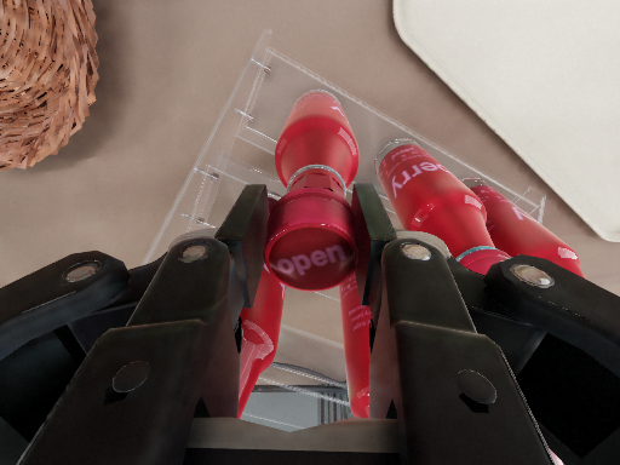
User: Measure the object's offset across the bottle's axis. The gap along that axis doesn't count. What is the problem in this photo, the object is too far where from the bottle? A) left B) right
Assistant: A
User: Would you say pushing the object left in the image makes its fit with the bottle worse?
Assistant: Yes
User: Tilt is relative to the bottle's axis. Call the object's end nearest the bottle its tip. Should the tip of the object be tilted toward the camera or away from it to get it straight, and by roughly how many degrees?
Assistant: Away from the camera, 4°
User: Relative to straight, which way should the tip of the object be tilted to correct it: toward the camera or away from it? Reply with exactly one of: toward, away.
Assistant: away
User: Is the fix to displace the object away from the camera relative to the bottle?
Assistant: Yes
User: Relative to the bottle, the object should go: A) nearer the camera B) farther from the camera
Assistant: B
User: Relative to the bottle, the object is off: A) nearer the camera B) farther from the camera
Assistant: A
